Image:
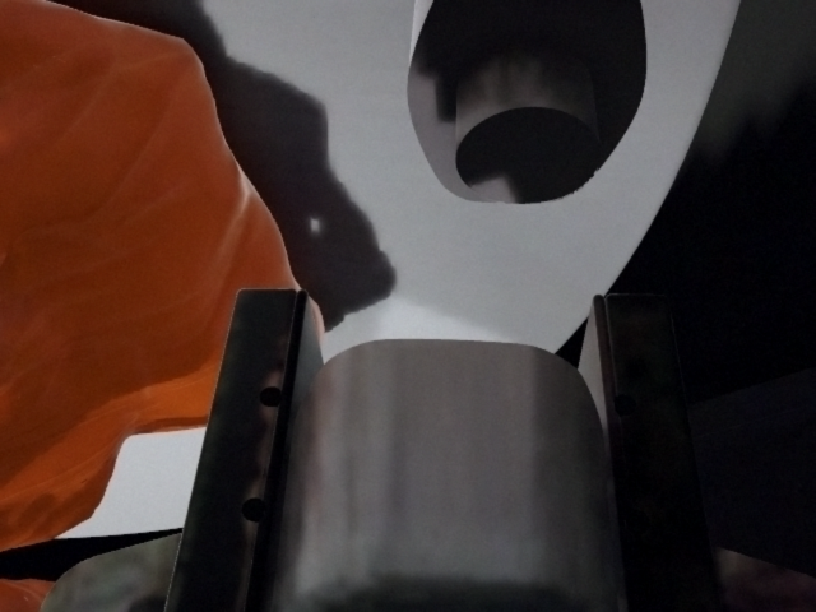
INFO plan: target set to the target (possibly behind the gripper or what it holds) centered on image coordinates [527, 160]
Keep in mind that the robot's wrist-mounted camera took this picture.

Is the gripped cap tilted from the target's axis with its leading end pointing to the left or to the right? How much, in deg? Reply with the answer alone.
0°
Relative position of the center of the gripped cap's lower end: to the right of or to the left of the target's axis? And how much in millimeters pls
9.5 mm left
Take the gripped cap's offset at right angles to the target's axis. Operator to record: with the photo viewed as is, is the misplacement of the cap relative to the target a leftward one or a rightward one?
Leftward
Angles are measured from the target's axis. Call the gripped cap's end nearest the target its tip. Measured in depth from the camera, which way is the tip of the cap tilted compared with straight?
Away from the camera
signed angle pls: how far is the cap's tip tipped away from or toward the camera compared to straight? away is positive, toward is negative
+5°
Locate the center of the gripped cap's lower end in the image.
(445, 469)
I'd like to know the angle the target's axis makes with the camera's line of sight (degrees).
48
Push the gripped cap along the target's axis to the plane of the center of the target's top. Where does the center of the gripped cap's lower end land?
(452, 161)
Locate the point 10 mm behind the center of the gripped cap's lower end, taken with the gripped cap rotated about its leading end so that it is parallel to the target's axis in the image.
(443, 569)
